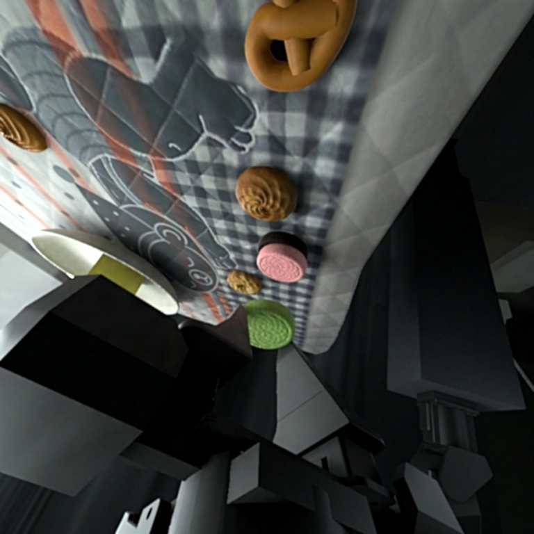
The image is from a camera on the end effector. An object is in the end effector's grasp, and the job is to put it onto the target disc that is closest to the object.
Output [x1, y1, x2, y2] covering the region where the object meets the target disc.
[220, 230, 340, 350]
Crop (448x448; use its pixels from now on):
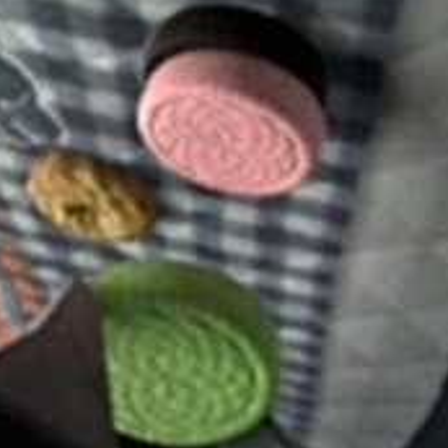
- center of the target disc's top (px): [224, 147]
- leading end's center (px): [174, 336]
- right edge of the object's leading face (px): [277, 364]
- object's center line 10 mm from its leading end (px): [166, 376]
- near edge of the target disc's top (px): [240, 97]
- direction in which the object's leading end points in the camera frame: [0.15, -0.56, 0.81]
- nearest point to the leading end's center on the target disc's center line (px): [168, 322]
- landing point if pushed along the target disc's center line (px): [228, 164]
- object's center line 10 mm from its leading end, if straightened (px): [159, 385]

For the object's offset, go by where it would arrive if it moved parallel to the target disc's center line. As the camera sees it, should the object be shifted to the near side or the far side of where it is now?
the near side

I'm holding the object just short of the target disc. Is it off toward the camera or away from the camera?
It's off away from the camera.

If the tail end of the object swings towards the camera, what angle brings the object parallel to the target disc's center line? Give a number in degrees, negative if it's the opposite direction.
-23.0

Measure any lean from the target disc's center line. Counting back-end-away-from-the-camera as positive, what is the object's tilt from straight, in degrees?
-23.0 degrees

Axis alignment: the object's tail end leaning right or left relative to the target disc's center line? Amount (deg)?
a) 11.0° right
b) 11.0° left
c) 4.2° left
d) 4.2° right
d
